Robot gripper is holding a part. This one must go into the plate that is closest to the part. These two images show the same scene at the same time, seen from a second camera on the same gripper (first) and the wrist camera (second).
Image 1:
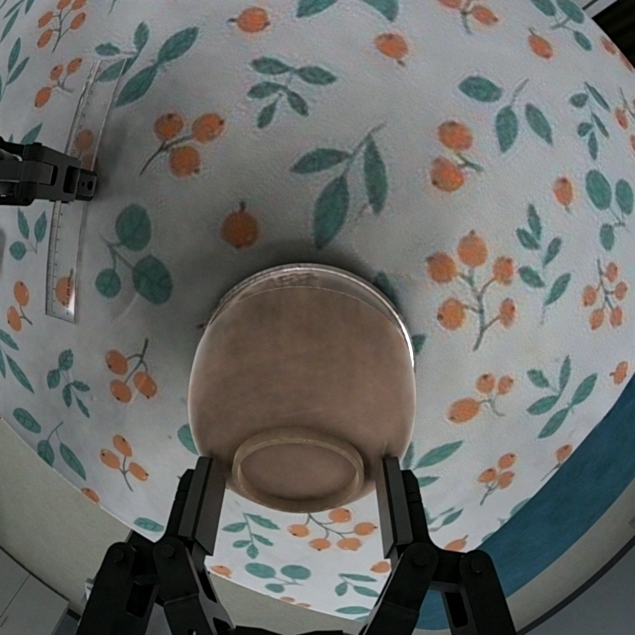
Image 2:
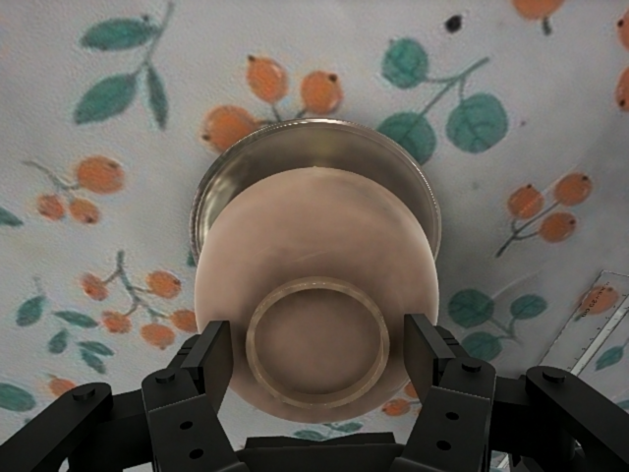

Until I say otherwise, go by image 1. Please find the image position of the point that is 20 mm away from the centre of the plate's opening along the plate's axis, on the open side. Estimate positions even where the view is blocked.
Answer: [303, 393]
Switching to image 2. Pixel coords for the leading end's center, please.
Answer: [316, 284]
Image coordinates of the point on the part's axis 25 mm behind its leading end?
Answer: [316, 307]
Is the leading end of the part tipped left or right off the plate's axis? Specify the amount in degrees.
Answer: 0.0°
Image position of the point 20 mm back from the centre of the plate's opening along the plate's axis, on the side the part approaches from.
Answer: [315, 265]
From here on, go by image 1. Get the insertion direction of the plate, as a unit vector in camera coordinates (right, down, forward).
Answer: [0.00, -0.23, 0.97]
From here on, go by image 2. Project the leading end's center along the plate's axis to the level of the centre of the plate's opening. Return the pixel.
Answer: [315, 254]
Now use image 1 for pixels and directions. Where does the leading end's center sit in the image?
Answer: [302, 391]
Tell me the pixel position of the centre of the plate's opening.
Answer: [304, 379]
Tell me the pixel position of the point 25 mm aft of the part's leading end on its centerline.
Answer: [300, 423]
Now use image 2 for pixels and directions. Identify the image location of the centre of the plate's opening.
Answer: [315, 245]
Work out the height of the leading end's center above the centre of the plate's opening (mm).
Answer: 29.1
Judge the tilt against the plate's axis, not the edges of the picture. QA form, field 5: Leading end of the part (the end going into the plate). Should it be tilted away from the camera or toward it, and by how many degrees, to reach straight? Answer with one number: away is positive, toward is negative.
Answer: -12.9°
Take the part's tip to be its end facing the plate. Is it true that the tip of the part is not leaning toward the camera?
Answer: Yes
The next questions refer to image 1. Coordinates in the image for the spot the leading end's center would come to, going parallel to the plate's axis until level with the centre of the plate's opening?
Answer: [304, 370]
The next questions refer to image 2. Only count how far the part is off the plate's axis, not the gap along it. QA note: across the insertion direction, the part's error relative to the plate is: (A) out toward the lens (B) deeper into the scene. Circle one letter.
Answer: B
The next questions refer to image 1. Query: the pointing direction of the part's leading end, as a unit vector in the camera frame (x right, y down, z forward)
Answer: [0.00, -0.44, 0.90]
